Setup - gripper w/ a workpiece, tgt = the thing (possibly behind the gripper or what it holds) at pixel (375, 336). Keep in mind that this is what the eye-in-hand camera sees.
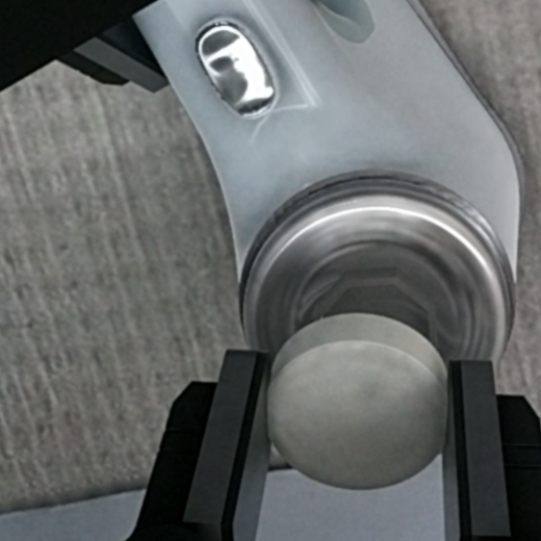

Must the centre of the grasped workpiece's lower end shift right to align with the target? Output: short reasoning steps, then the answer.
Leading end at (359,389), target at (375,336)
Gap along the axis ≈ 22.5 mm
Pushed straight on, it lands at (362,336)
Its miss has a component of 13.1 px left
Scale that way ≈ 5.3 px/mm
Offset = 13.1 / 5.3 = 2.5 mm
Answer: yes

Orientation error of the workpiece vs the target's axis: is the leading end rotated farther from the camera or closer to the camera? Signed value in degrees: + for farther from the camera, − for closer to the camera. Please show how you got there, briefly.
If it were straight, the workpiece would be seen about 26° from end-on
It's seen about 37° from end-on
Its tail end leans 37 - 26 = 11° farther from the camera, so its leading end points closer to the camera
Answer: -11

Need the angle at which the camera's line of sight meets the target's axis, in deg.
23°

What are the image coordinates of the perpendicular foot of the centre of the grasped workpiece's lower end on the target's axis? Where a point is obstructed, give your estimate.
(374,389)

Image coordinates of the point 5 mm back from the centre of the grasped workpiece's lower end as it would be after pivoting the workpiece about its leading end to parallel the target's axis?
(358,402)
